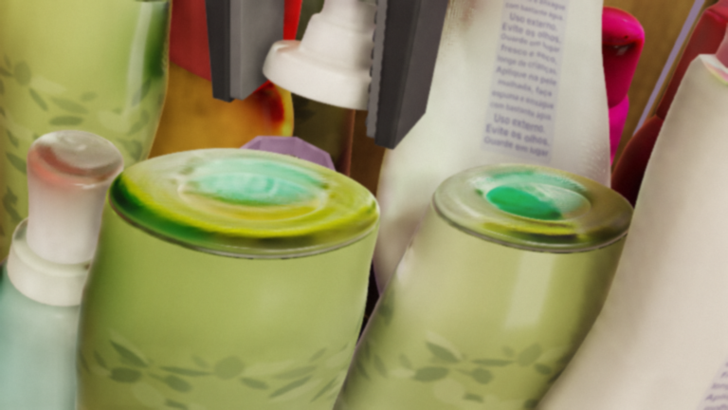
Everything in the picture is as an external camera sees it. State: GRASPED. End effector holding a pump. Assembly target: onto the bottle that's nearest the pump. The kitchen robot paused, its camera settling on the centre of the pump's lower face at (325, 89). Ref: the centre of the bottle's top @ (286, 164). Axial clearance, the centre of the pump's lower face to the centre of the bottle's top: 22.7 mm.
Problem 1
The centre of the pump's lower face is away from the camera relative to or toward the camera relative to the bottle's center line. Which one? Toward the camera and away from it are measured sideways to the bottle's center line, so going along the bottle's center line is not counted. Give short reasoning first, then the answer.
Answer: Lower end at (325, 89), bottle at (286, 164)
Gap along the axis ≈ 22.7 mm
Pushed straight on, it lands at (309, 167)
Its miss has a component of 2.4 px away from the camera
Scale that way ≈ 2.29 px/mm
Offset = 2.4 / 2.29 = 1.0 mm
=> away
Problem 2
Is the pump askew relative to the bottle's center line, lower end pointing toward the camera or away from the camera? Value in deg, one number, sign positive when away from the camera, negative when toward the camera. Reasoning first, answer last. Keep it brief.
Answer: If it were straight, the pump would be seen about 60° from end-on
It's seen about 77° from end-on
Its tail end leans 77 - 60 = 17° away from the camera, so its lower end points toward the camera
=> -17
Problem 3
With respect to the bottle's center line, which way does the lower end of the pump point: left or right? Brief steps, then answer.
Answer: Lower end at (325, 89)
20 mm back along its center line: (346, 7)
If it were straight, that would be at (342, 13)
The difference has a component of 3.6 px right
At about 4.41 px/mm, that's 3.6 / 4.41 = 0.8 mm
Its tail end leans asin(0.8 / 20) = 2° that way, so its lower end points left
=> left
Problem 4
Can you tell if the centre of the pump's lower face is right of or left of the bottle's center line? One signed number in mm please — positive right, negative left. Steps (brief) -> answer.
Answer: Lower end at (325, 89), bottle at (286, 164)
Gap along the axis ≈ 22.7 mm
Pushed straight on, it lands at (309, 167)
Its miss has a component of 22.5 px right
Scale that way ≈ 4.01 px/mm
Offset = 22.5 / 4.01 = 5.6 mm
=> 5.6
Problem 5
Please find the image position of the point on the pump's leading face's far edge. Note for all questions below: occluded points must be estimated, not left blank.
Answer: (327, 75)
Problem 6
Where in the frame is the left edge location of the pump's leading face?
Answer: (261, 73)
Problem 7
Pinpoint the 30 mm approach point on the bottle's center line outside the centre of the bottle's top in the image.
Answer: (307, 60)
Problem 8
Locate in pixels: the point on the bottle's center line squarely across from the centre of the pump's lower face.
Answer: (301, 86)
